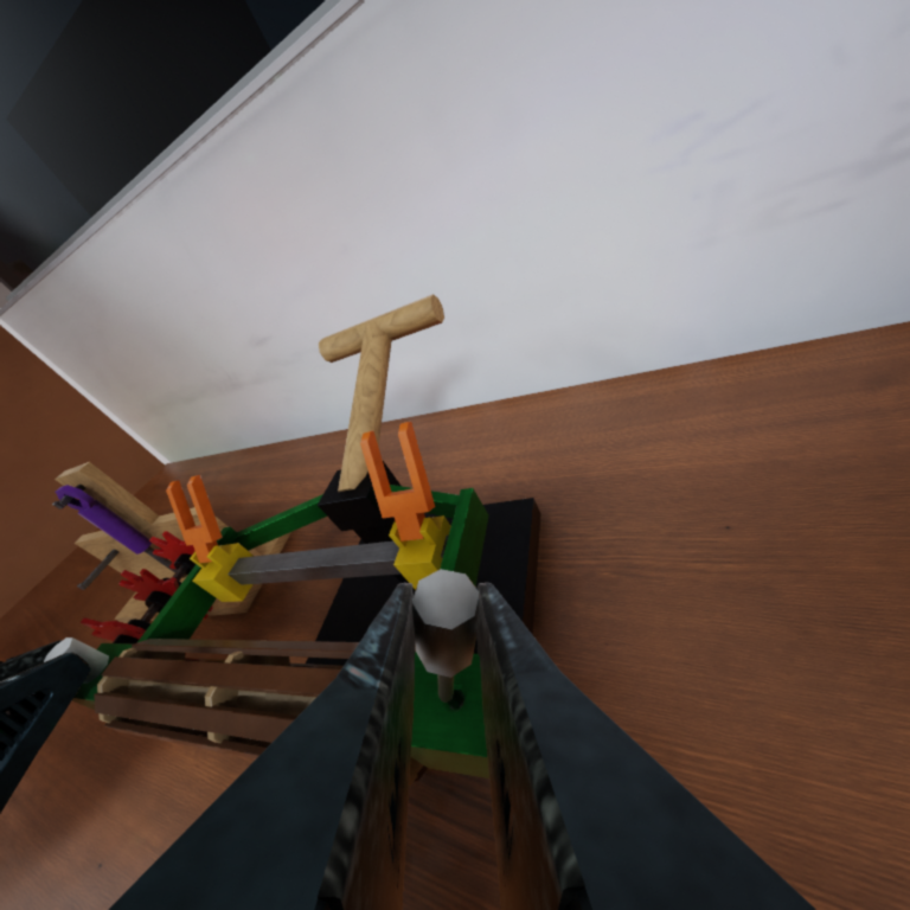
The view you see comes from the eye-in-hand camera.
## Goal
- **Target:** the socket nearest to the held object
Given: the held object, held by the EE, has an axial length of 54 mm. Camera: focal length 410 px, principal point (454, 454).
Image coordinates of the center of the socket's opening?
(454, 698)
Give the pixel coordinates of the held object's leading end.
(445, 699)
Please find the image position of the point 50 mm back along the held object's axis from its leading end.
(446, 607)
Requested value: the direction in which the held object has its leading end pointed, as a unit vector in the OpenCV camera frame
[-0.01, 0.78, 0.62]
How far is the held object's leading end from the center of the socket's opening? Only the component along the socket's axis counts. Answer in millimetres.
7 mm
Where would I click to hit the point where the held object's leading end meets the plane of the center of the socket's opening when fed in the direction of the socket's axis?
(455, 707)
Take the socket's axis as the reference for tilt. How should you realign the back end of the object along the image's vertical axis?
Tilt it down
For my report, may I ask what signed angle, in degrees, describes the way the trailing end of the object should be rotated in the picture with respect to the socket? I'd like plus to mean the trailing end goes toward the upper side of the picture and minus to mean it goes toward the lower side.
-16°
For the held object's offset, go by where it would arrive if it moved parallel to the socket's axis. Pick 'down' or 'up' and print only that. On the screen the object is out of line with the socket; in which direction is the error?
down
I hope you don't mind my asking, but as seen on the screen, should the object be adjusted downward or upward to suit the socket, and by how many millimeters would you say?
Upward, 2 mm
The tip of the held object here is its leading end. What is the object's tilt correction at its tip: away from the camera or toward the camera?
The tip needs 19° toward the camera.
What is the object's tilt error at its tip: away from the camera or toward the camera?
The tip is off by 19° away from the camera.
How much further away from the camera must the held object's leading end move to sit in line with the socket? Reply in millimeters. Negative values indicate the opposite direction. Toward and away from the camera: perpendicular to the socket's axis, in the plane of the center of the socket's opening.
2
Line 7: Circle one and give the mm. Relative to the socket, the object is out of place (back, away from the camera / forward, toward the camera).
Forward, toward the camera, 2 mm
